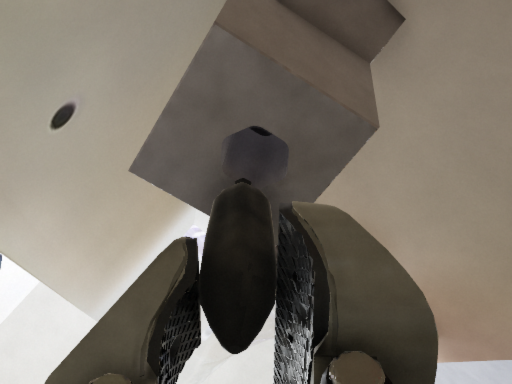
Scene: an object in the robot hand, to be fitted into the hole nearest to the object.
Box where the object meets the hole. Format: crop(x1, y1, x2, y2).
crop(90, 60, 400, 370)
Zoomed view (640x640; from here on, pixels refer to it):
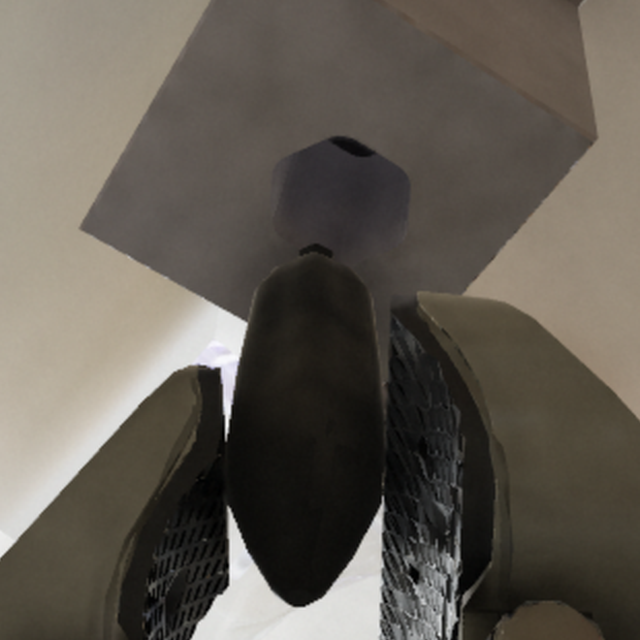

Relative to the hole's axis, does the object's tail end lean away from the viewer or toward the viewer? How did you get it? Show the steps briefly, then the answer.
If it were straight, the object would be seen about 34° from end-on
It's seen about 37° from end-on
Its tail end leans 37 - 34 = 3° away from the viewer, so its leading end points toward the viewer
So: away

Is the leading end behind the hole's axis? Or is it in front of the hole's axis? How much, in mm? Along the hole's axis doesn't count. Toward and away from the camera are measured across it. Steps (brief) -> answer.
Leading end at (315, 259), hole at (339, 204)
Gap along the axis ≈ 4.8 mm
Pushed straight in, it lands at (320, 241)
Its miss has a component of 41.0 px away from the viewer
Scale that way ≈ 5.95 px/mm
Offset = 41.0 / 5.95 = 6.9 mm
So: behind, 6.9 mm
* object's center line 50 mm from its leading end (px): (301, 543)
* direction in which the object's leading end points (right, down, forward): [0.01, -0.61, 0.79]
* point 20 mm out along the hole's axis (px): (321, 283)
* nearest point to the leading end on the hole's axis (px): (335, 221)
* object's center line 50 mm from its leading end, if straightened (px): (252, 518)
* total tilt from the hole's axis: 7°
